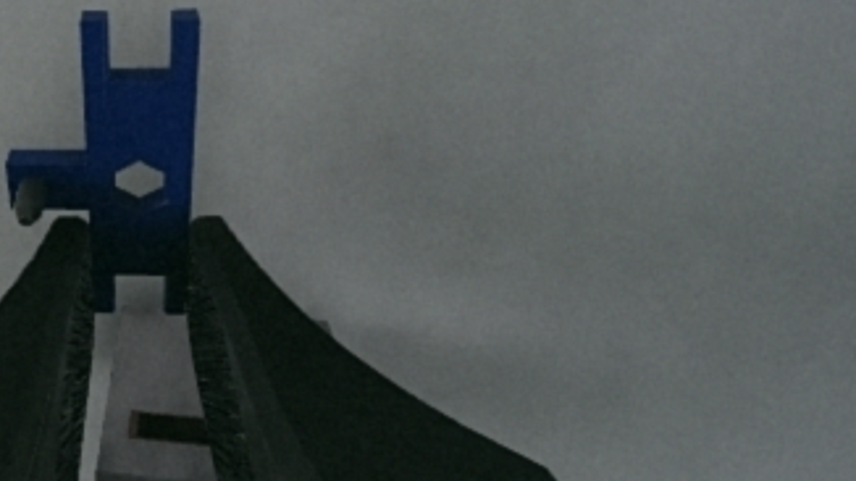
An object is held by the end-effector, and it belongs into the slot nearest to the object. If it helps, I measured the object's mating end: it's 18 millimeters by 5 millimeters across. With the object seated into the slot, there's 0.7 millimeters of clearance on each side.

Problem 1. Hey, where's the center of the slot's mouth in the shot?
(184, 429)
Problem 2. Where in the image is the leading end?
(139, 305)
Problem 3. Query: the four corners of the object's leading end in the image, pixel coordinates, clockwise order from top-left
(94, 295), (183, 296), (185, 316), (93, 314)
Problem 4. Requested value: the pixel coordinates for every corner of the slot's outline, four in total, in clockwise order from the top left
(138, 412), (231, 421), (233, 447), (136, 437)
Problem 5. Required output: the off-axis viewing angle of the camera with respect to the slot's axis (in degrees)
44
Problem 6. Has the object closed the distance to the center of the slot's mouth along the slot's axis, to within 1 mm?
no
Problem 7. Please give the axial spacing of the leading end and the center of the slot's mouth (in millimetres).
26
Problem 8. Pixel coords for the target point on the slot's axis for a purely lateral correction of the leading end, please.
(187, 321)
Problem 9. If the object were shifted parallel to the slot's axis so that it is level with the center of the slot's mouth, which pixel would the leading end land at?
(138, 409)
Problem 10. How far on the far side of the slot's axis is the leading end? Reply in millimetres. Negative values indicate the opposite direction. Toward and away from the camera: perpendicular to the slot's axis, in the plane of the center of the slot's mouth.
+4
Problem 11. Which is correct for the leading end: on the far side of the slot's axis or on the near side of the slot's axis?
far side
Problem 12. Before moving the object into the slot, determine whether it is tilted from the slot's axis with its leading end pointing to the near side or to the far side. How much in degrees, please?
11° to the far side
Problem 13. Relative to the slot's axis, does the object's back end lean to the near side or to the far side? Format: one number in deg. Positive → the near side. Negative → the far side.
+11
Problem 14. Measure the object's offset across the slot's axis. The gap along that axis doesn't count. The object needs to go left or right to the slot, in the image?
Right
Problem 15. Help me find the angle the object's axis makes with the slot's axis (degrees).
11
